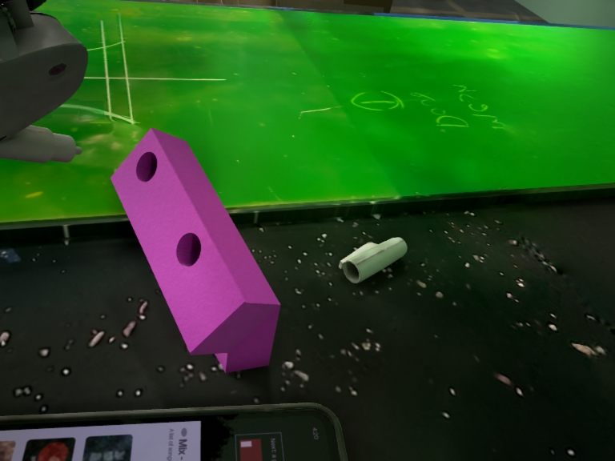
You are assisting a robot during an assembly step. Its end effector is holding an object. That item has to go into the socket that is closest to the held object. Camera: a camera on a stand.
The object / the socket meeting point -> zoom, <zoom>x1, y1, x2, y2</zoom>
<zoom>0, 0, 260, 260</zoom>
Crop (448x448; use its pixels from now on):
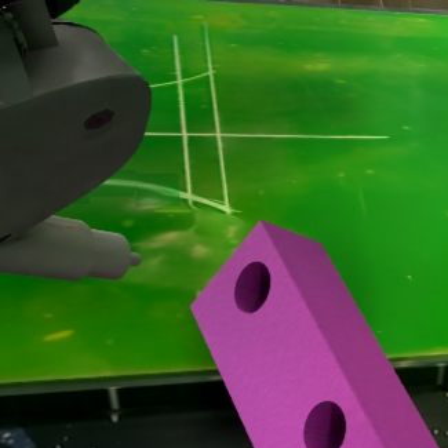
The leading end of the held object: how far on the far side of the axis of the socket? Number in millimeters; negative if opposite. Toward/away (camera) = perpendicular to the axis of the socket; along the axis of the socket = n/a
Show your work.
Leading end at (140, 260), socket at (252, 287)
Gap along the axis ≈ 32.0 mm
Pushed straight in, it lands at (257, 296)
Its miss has a component of 7.5 px nearer to the camera
Scale that way ≈ 2.62 px/mm
Offset = 7.5 / 2.62 = 2.9 mm
Answer: -2.9
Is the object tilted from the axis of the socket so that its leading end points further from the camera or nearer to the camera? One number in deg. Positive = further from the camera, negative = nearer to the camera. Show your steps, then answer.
If it were straight, the object would be seen about 59° from end-on
It's seen about 52° from end-on
Its back end leans 59 - 52 = 7° nearer to the camera, so its leading end points further from the camera
Answer: 7
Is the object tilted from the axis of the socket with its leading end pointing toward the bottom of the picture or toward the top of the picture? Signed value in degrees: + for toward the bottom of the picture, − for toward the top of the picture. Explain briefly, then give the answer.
Leading end at (140, 260)
20 mm back along its center line: (53, 247)
If it were straight, that would be at (49, 232)
The difference has a component of 13.1 px toward the bottom of the picture
At about 5.09 px/mm, that's 13.1 / 5.09 = 2.6 mm
Its back end leans asin(2.6 / 20) = 7° that way, so its leading end points toward the top of the picture
Answer: -7
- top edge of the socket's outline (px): (260, 261)
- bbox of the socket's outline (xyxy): [234, 261, 270, 313]
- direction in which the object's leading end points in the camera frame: [0.47, -0.01, 0.88]
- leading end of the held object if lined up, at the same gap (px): (135, 250)
